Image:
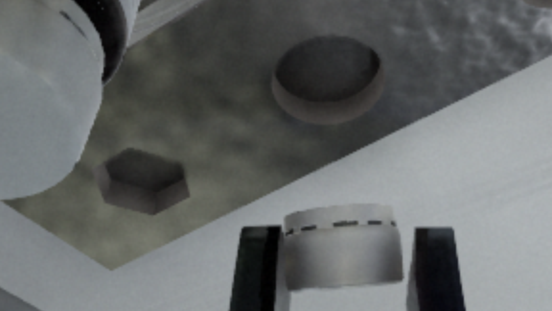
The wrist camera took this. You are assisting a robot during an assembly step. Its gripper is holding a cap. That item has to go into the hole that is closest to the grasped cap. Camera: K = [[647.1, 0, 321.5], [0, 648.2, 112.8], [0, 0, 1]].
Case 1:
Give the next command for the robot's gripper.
Swing the cap's rear end 32 degrees toward the viewer, pivoting on its leading end. Shift the cap 2.2 mm toward the viewer. Then push it straight in.
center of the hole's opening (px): [328, 82]
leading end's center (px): [338, 213]
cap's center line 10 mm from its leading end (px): [343, 267]
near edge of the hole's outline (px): [324, 35]
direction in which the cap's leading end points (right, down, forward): [-0.09, -0.95, 0.29]
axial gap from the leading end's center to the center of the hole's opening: 36.1 mm
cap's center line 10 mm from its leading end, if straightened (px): [342, 257]
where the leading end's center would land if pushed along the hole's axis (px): [326, 90]
